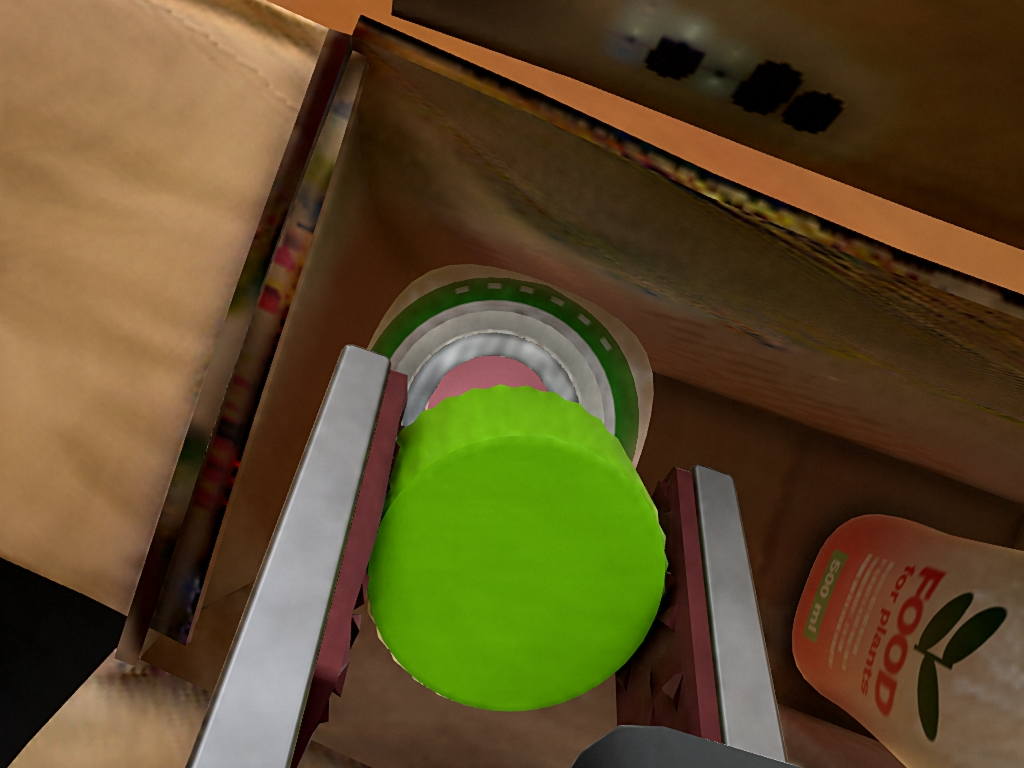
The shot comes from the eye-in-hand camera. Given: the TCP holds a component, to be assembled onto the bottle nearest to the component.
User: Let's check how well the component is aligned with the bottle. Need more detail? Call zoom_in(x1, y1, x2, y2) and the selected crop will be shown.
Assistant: zoom_in(90, 178, 680, 768)
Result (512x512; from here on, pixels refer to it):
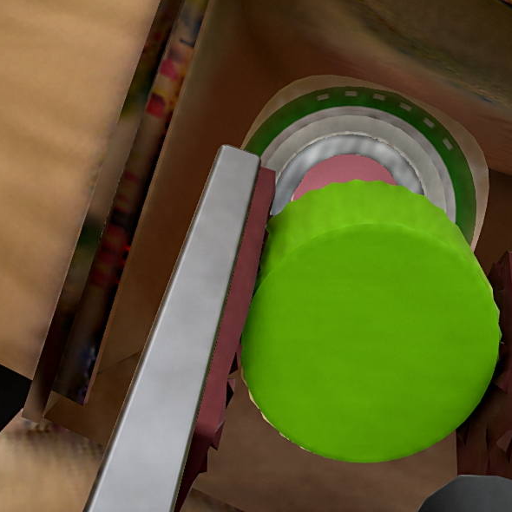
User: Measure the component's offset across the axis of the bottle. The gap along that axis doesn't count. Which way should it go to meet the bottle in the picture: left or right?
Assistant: Left
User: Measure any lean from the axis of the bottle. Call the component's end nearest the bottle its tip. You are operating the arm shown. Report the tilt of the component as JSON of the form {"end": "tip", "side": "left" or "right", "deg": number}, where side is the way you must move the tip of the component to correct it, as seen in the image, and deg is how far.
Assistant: {"end": "tip", "side": "right", "deg": 5}
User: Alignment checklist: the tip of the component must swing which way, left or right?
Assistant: right
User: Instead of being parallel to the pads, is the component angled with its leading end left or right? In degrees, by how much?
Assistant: 1 degree right
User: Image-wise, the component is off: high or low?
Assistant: Low
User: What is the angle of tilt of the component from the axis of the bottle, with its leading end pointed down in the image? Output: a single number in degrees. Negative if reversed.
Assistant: -16
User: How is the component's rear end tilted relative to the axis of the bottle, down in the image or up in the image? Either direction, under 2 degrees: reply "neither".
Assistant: down
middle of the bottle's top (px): (348,211)
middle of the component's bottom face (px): (359,295)
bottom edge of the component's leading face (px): (356,404)
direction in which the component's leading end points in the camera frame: [-0.09, -0.25, 0.96]
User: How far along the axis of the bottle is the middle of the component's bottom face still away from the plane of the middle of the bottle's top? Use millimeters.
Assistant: Hard to tell when looking along the axis: about 23 to 39 mm. A look from the side would settle it.
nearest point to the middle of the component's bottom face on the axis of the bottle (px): (345,212)
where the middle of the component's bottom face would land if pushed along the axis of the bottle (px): (360,278)
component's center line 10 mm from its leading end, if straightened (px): (359,303)
